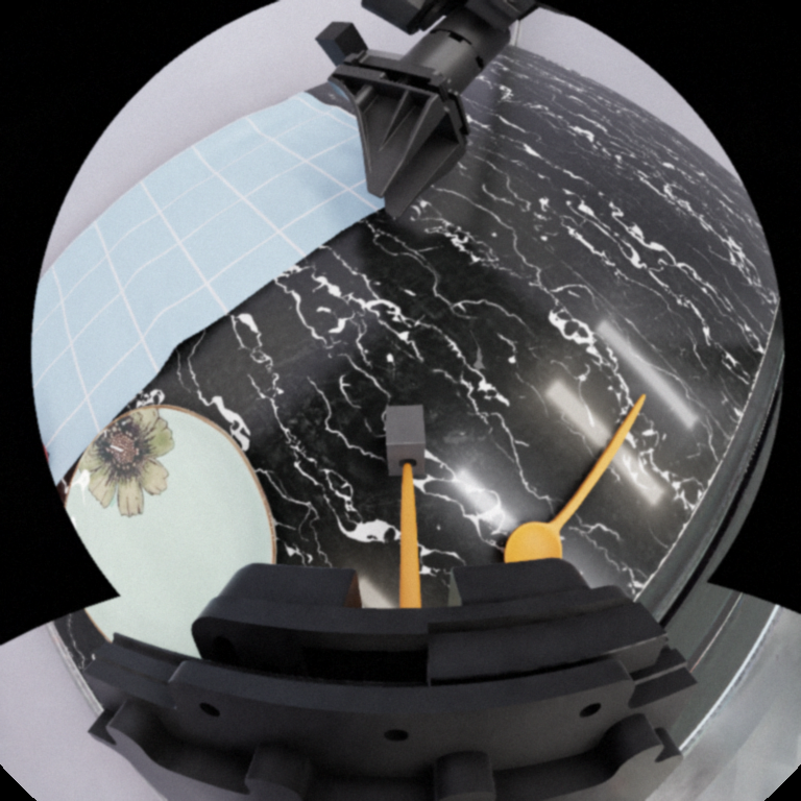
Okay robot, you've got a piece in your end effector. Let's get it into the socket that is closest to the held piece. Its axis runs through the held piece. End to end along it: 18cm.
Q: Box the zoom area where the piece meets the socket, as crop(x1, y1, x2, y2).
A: crop(340, 430, 450, 540)
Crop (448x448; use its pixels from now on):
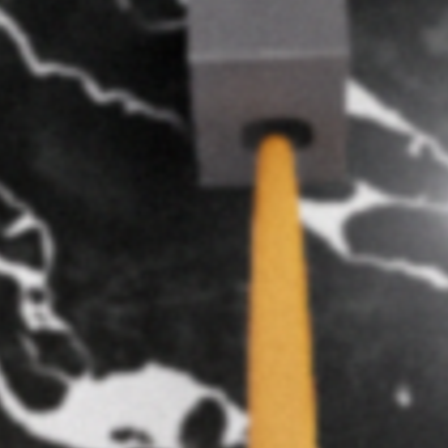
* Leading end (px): [274, 136]
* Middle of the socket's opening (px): [277, 136]
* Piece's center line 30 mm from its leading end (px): [279, 350]
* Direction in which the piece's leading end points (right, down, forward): [-0.01, -0.79, 0.62]
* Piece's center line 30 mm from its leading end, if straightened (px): [282, 345]
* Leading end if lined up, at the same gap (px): [277, 142]
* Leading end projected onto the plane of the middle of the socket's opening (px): [274, 130]
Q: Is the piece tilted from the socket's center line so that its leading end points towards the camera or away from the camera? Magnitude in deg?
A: Towards, 3.4°
